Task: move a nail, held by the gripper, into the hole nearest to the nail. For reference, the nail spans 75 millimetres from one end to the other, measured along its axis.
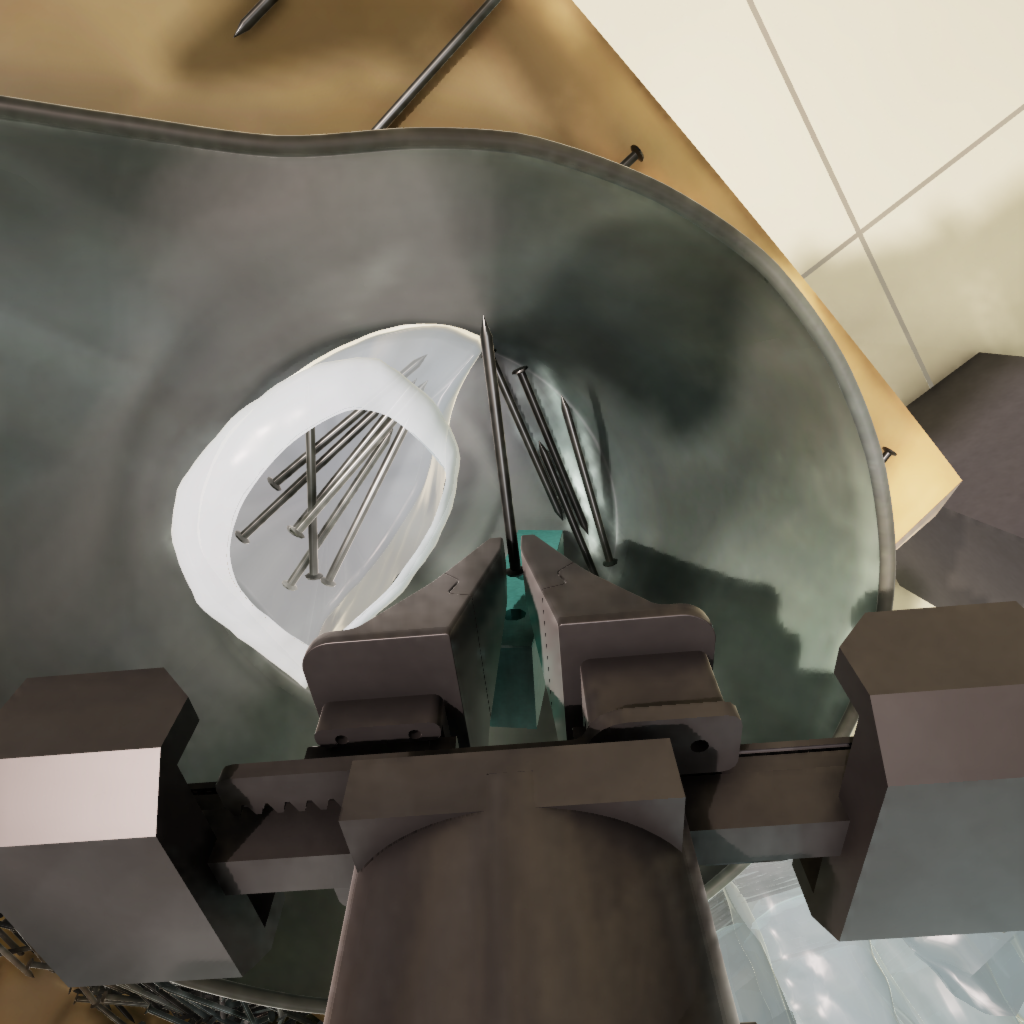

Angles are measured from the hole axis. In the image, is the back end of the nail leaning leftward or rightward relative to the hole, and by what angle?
Leftward, 3°

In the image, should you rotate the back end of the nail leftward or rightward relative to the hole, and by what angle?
Rightward, 3°

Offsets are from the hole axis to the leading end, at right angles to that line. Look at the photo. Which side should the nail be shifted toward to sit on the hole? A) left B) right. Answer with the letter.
A

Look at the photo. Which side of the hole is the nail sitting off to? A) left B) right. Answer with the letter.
B

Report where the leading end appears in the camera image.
(516, 573)

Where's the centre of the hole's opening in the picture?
(513, 614)

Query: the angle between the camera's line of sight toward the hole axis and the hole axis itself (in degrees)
62

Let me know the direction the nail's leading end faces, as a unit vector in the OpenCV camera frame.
[0.12, 0.94, 0.33]

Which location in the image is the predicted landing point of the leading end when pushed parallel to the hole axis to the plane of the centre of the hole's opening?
(518, 611)
